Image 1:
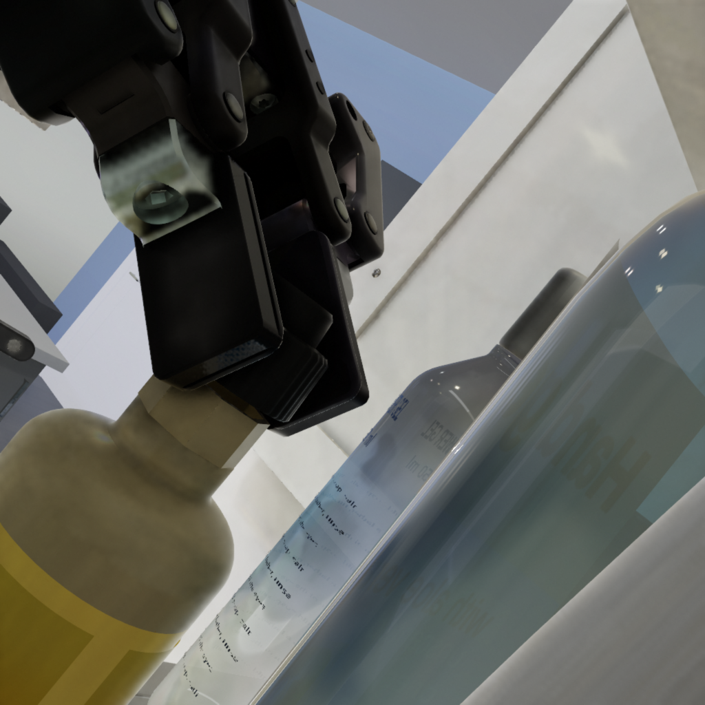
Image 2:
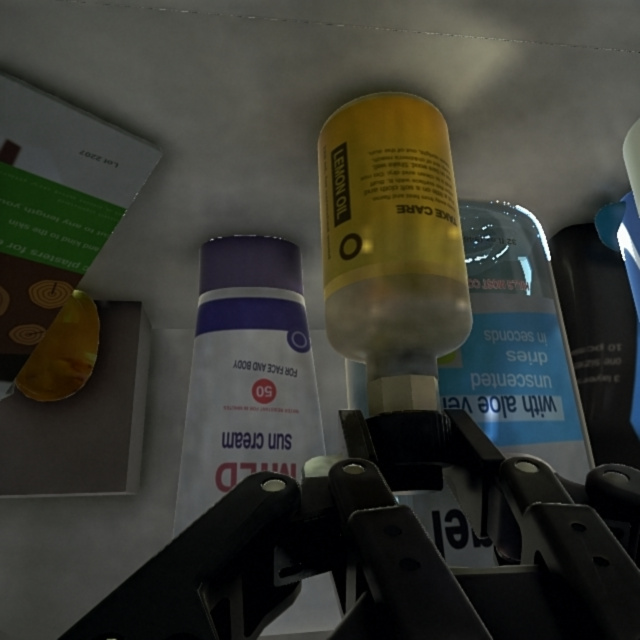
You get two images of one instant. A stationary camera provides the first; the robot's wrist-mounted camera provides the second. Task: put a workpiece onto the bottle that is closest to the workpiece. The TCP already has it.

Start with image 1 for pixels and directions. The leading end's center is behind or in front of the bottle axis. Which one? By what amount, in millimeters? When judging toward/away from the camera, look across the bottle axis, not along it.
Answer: 0.5 mm in front
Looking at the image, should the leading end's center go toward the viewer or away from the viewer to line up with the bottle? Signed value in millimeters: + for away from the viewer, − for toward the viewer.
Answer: 0.5
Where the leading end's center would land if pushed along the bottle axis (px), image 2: x=403, y=415
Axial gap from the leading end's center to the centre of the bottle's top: 1.8 mm
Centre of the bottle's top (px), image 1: x=222, y=387
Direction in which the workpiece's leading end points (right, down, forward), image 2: [-0.03, -0.92, 0.38]
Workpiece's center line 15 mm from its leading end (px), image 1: x=275, y=311
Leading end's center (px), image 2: x=403, y=421
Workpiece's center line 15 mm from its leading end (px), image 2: x=408, y=472
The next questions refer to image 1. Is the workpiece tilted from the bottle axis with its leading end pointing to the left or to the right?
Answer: Right
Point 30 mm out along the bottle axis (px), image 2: x=415, y=521
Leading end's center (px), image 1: x=226, y=378
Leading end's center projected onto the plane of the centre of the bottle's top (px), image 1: x=220, y=385
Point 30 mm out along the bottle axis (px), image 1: x=327, y=259
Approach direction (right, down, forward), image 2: [-0.04, -0.95, 0.32]
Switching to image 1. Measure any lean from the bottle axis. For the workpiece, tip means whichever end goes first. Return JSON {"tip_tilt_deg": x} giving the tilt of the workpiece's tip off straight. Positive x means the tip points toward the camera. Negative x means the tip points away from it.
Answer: {"tip_tilt_deg": 2}
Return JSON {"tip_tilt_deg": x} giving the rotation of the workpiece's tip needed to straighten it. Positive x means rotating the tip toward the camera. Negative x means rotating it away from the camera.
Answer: {"tip_tilt_deg": -2}
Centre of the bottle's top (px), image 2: x=405, y=415
